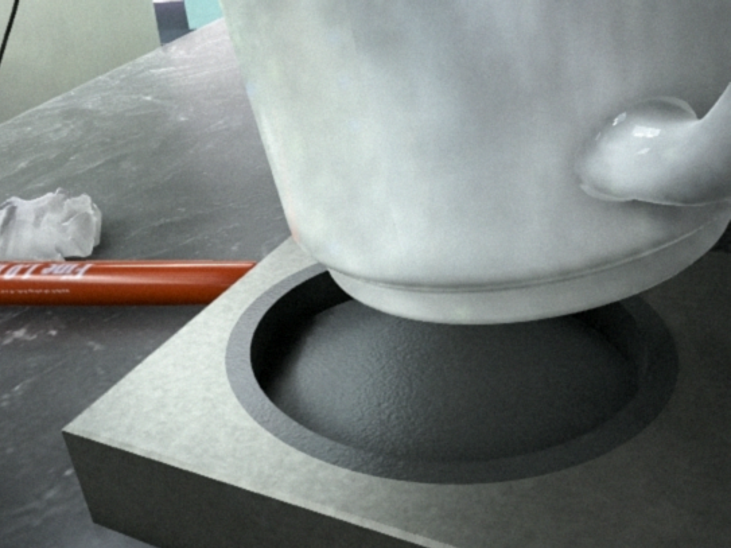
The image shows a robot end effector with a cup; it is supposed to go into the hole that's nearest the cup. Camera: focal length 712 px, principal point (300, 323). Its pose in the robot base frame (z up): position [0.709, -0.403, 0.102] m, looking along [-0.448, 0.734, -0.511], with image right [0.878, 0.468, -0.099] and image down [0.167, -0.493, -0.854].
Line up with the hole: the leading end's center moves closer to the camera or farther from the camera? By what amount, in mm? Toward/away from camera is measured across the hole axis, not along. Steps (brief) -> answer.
Leading end at (512, 226), hole at (438, 331)
Gap along the axis ≈ 23.6 mm
Pushed straight in, it lands at (506, 338)
Its miss has a component of 4.8 px closer to the camera
Scale that way ≈ 2.68 px/mm
Offset = 4.8 / 2.68 = 1.8 mm
=> Farther, 1.8 mm
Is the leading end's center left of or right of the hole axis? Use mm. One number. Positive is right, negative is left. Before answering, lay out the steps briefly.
Leading end at (512, 226), hole at (438, 331)
Gap along the axis ≈ 23.6 mm
Pushed straight in, it lands at (506, 338)
Its miss has a component of 67.7 px right
Scale that way ≈ 5.17 px/mm
Offset = 67.7 / 5.17 = 13.1 mm
=> 13.1
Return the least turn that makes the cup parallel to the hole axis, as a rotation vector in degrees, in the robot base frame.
[-4, 9, 0]
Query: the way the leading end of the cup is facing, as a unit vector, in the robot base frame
[0.15, 0.06, -0.99]
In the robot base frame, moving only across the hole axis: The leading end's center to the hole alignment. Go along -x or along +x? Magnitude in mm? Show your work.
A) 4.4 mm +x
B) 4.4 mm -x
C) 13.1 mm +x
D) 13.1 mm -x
Move right ≈ -13.1 mm, along [0.96, 0.27, 0.00]
Move farther from the camera ≈ 1.8 mm, along [-0.27, 0.96, 0.00]
x: -13.1 × 0.96 + 1.8 × -0.27 = -13.1 mm
=> D
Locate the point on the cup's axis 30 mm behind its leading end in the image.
(490, 56)
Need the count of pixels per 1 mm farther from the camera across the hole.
2.6
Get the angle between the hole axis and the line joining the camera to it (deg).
58 deg
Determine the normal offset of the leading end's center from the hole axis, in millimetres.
13.2 mm
